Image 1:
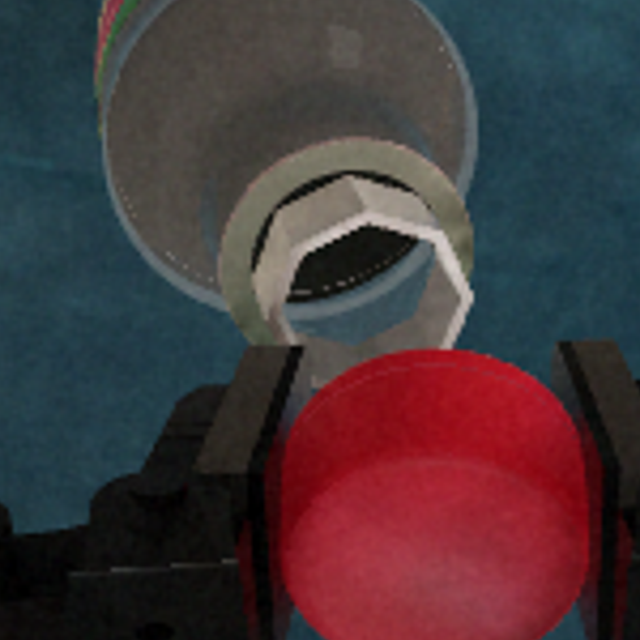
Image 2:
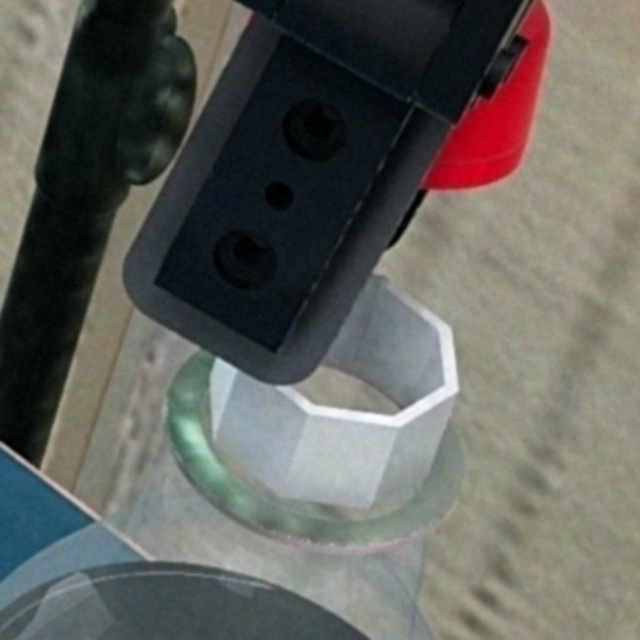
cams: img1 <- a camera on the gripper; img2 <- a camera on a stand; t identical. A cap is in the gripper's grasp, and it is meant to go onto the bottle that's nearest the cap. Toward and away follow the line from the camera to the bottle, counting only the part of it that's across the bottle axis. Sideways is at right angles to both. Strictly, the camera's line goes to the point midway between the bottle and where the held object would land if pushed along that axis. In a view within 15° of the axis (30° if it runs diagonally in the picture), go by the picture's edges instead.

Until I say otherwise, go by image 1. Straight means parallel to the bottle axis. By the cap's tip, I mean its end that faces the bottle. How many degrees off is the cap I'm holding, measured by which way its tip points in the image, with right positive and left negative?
14°
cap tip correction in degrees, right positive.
-14
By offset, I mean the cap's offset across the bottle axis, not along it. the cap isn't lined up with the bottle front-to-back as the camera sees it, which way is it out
back, away from the camera
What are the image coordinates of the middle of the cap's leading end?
(433, 472)
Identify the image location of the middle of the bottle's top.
(370, 309)
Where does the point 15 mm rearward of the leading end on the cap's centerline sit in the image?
(434, 569)
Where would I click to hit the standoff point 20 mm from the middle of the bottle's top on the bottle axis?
(408, 389)
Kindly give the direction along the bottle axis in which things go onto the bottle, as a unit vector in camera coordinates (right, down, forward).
[-0.24, -0.39, 0.89]
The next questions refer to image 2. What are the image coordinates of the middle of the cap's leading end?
(375, 118)
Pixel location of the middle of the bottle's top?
(347, 343)
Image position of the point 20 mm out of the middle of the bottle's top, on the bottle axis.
(396, 202)
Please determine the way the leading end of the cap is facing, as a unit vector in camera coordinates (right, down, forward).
[-0.23, 0.87, 0.45]
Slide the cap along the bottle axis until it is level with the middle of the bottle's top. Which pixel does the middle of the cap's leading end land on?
(305, 327)
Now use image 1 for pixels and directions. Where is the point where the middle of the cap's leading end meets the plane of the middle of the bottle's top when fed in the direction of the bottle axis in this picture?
(374, 344)
